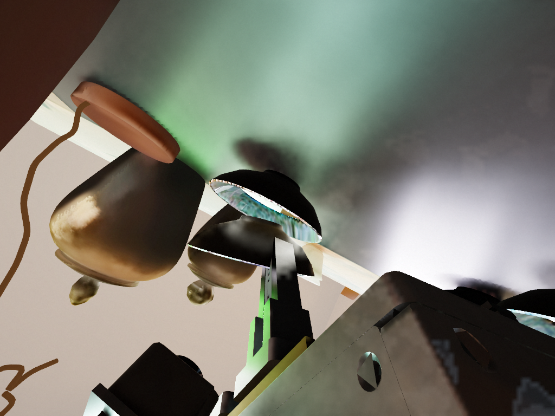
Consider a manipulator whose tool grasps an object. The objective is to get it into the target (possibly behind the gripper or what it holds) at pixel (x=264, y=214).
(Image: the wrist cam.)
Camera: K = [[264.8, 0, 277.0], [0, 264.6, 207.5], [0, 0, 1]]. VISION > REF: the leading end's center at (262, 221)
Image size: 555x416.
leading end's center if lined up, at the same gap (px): (261, 220)
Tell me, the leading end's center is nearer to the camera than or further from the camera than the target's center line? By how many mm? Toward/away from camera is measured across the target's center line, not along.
Can't tell exactly from this view: somewhere between 6.0 mm nearer and 10.0 mm further. A closer look or another angle would help.
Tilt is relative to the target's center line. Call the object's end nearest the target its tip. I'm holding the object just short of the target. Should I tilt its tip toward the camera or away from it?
Away from the camera.
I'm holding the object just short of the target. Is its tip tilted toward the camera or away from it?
Toward the camera.
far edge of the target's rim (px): (260, 222)
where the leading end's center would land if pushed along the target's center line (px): (265, 215)
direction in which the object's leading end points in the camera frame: [0.25, -0.95, 0.17]
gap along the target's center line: 4.8 mm
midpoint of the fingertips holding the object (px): (277, 250)
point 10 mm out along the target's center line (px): (257, 227)
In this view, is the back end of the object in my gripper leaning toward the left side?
No
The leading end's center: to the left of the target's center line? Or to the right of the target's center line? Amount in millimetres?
0.8 mm right
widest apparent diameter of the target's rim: 120 px
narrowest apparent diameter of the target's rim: 23 px
